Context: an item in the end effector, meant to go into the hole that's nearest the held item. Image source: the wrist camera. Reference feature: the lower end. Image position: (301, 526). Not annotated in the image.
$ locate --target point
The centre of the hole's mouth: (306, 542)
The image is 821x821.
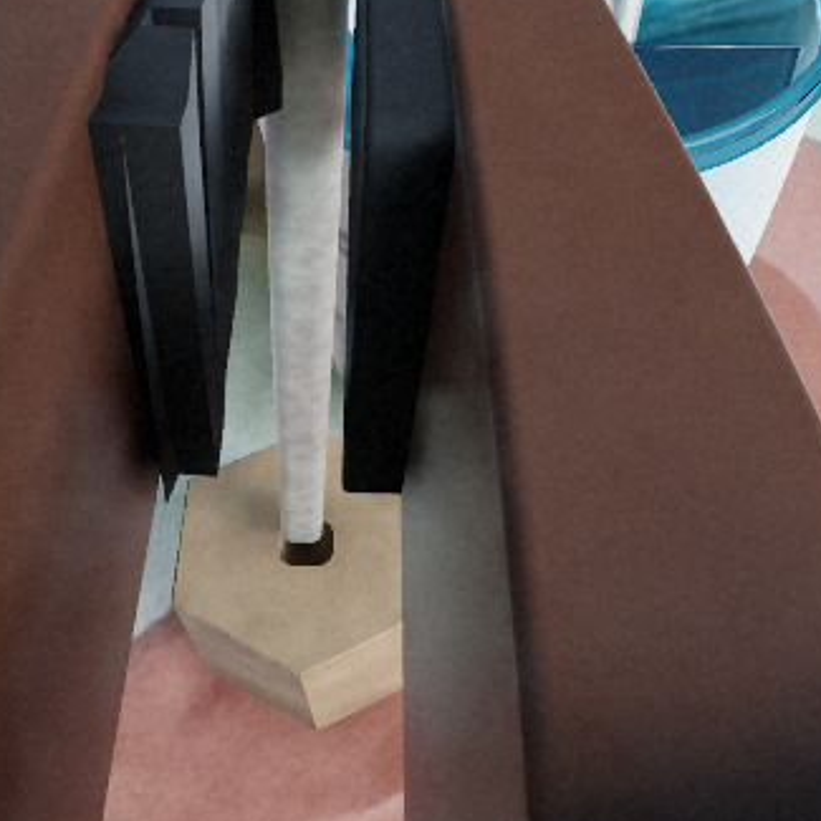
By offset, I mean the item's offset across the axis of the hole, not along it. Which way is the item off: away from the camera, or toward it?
away
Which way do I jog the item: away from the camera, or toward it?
toward
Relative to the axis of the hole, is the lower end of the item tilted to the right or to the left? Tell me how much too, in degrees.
3° left
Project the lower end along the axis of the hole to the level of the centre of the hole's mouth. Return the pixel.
(304, 538)
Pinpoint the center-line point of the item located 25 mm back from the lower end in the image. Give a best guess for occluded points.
(301, 473)
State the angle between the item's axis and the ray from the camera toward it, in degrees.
19
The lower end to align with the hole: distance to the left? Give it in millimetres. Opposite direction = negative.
0
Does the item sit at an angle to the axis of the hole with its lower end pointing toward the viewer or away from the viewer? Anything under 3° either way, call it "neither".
Away
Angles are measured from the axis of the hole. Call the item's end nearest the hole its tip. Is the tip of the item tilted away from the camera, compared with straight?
Yes
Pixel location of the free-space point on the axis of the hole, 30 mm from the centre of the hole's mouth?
(292, 464)
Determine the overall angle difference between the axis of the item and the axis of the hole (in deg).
7
